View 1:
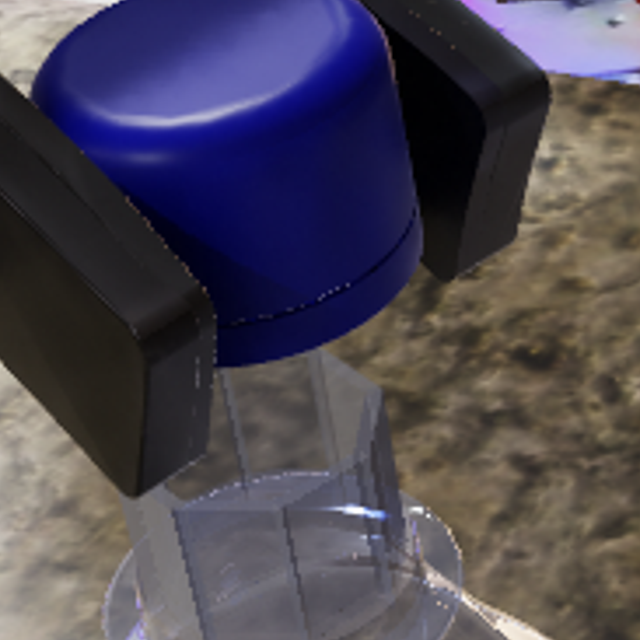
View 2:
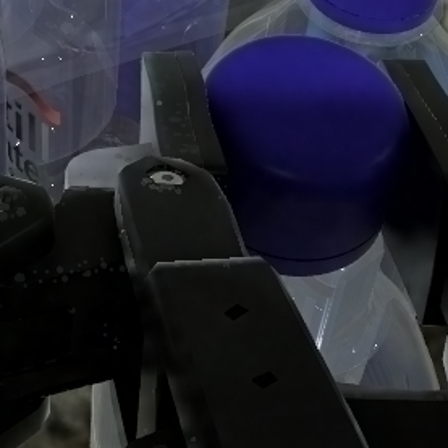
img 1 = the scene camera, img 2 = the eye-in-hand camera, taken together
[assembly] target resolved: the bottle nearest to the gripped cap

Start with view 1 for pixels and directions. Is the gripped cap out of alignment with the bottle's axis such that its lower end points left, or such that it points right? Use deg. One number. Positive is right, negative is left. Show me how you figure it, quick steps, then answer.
Lower end at (251, 265)
20 mm back along its center line: (200, 51)
If it were straight, that would be at (207, 52)
The difference has a component of 6.7 px left
At about 12.82 px/mm, that's 6.7 / 12.82 = 0.5 mm
Its rear end leans asin(0.5 / 20) = 1° that way, so its lower end points right
Final answer: 1

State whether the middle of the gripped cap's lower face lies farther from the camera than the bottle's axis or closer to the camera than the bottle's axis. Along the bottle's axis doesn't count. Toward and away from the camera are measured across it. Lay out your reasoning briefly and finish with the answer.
View 1: lower end at (251, 265), bottle at (246, 425)
View 2: lower end at (284, 192), bottle at (310, 221)
Let g be the gap along the axis, d the offset away from view 1's camera, and s the offset to the right in view 1
s ≈ 3.2 mm
In view 1 it looks 12.9 mm out along the axis: 0.8 g + 0.6 d - 0.01 s = 12.9
In view 2 it looks 3.0 mm out along the axis: 0.63 g - 0.75 d + 0.19 s = 3.0
Solving: g = 11.4 mm, d = 6.4 mm
Final answer: Farther

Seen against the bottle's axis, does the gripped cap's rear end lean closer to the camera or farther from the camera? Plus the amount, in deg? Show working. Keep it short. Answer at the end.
Lower end at (251, 265)
20 mm back along its center line: (200, 51)
If it were straight, that would be at (207, 52)
The difference has a component of 2.0 px farther from the camera
At about 6.34 px/mm, that's 2.0 / 6.34 = 0.3 mm
Its rear end leans asin(0.3 / 20) = 1° that way, so its lower end points closer to the camera
Final answer: Farther, 1 degree

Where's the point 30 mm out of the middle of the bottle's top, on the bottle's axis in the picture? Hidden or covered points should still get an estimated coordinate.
(178, 116)

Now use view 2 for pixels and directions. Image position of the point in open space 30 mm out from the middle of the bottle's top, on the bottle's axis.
(343, 87)

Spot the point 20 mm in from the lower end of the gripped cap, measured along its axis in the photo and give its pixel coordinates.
(307, 101)

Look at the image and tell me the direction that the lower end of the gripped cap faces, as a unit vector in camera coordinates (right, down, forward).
[-0.06, 0.74, 0.67]

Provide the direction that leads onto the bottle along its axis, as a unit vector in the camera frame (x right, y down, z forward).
[-0.04, 0.76, 0.65]

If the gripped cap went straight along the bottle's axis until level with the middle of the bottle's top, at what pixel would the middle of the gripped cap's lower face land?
(274, 239)

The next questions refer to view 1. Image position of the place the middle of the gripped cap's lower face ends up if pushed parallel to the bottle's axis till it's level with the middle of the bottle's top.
(274, 375)

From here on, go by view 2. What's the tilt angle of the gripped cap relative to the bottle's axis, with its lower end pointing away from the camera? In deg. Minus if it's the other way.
1
